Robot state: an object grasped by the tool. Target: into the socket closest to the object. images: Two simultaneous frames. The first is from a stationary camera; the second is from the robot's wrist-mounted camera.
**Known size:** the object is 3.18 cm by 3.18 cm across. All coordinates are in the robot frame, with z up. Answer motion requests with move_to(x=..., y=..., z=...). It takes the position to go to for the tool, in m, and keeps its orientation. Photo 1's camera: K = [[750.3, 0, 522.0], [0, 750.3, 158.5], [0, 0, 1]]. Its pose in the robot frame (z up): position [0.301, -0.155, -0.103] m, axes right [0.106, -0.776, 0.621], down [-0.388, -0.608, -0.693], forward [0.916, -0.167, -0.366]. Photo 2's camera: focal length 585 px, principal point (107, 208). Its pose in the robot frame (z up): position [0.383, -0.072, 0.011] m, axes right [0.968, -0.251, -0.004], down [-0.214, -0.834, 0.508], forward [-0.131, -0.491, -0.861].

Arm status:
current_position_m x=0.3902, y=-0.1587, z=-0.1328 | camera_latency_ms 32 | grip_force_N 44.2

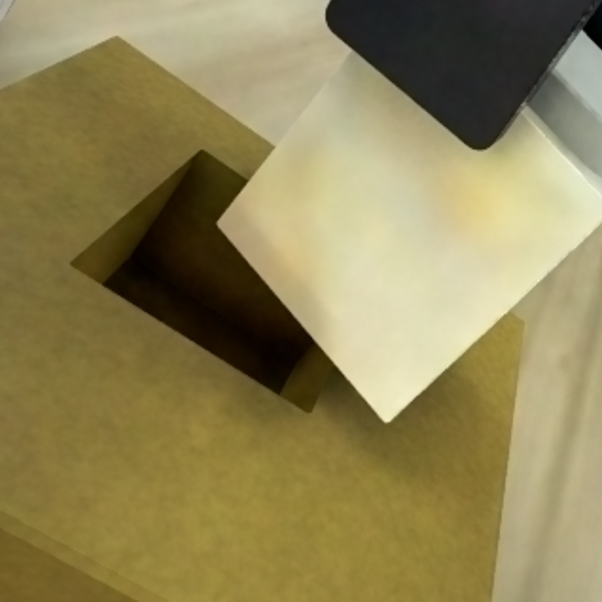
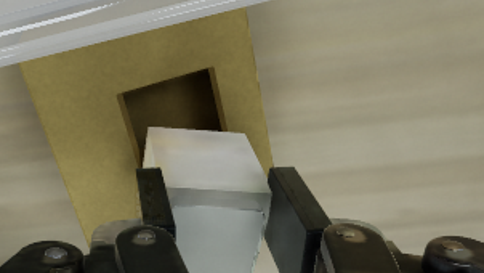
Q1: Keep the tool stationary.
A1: move_to(x=0.3902, y=-0.1587, z=-0.1328)
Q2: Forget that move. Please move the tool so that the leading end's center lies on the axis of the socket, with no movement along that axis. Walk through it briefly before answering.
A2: Now at x=0.3902, y=-0.1587, z=-0.1328
Move by x=-0.0009, y=0.0140, z=0.0000
x: 0.3902 - 0.0009 = 0.3893
y: -0.1587 + 0.0140 = -0.1447
z: -0.1328 + 0.0000 = -0.1328
Answer: move_to(x=0.3893, y=-0.1447, z=-0.1328)
